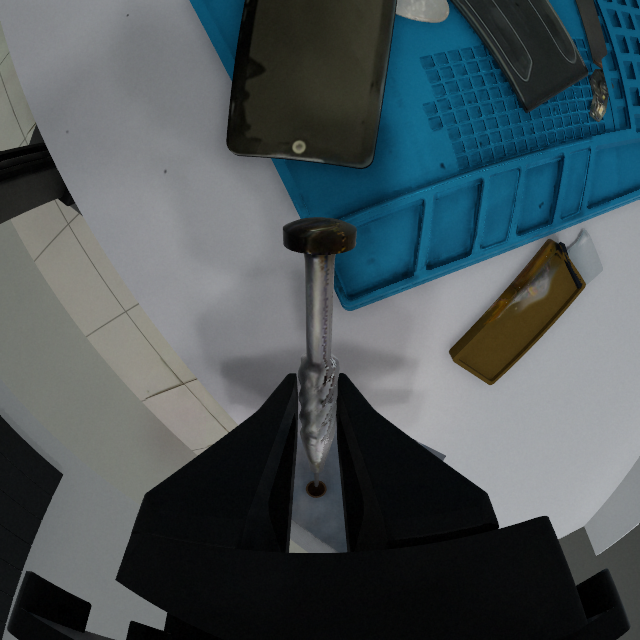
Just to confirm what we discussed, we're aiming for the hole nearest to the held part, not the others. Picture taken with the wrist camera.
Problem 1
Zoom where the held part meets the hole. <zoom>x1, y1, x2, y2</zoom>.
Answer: <zoom>270, 440, 370, 540</zoom>
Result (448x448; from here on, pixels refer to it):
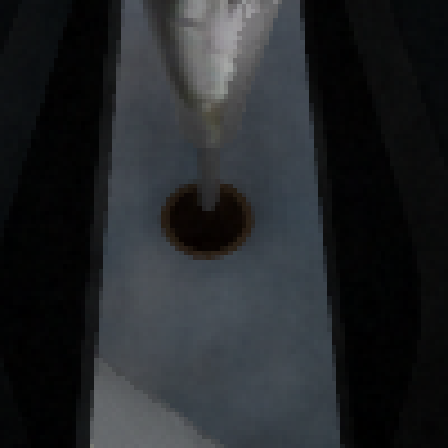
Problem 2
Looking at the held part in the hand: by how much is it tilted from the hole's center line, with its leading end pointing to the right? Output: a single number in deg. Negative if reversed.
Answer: -0.1
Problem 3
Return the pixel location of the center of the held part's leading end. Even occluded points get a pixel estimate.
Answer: (208, 202)
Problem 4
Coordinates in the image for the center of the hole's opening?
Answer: (207, 219)
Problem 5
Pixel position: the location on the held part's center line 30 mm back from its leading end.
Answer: (209, 61)
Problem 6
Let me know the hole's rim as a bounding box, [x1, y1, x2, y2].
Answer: [169, 187, 245, 251]
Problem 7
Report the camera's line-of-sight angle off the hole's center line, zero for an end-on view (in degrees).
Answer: 27.4°
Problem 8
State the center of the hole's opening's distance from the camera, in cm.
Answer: 16.8 cm
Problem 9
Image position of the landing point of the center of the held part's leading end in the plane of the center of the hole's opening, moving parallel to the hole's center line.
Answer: (208, 205)
